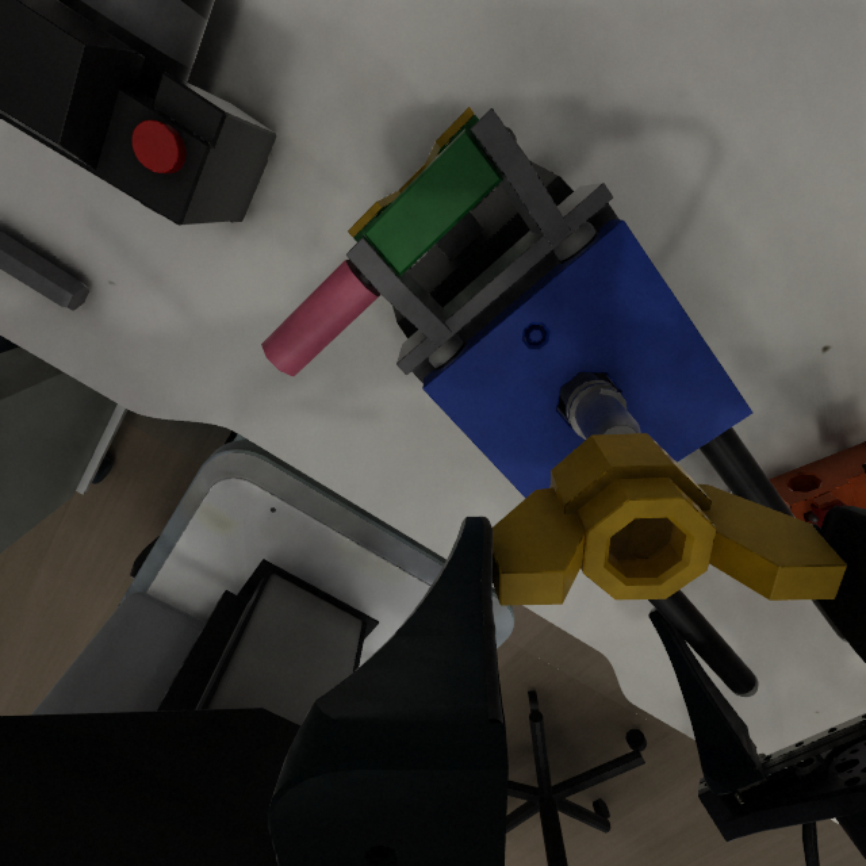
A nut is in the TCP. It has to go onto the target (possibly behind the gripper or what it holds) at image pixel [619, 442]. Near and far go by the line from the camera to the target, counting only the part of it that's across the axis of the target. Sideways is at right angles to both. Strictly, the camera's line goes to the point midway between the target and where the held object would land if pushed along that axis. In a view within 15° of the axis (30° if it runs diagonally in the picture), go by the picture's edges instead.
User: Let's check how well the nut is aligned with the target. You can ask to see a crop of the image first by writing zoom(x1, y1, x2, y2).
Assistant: zoom(410, 370, 710, 670)
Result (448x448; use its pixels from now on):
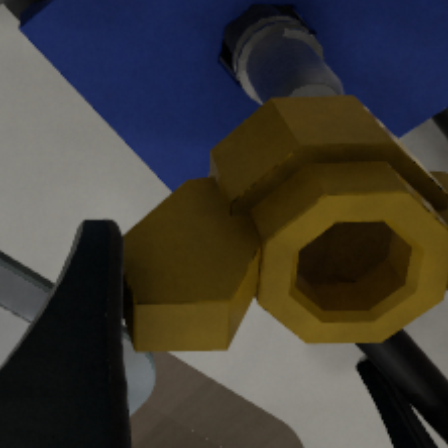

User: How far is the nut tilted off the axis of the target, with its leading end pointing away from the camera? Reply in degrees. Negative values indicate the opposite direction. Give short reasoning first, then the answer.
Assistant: If it were straight, the nut would be seen about 36° from end-on
It's seen about 35° from end-on
Its rear end leans 36 - 35 = 1° toward the camera, so its leading end points away from the camera
Answer: 1
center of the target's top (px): (311, 108)
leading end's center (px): (301, 179)
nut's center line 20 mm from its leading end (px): (339, 244)
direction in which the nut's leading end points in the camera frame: [0.03, -0.41, 0.91]
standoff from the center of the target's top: 22.6 mm
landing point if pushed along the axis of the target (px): (268, 123)
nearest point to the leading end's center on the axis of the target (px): (351, 163)
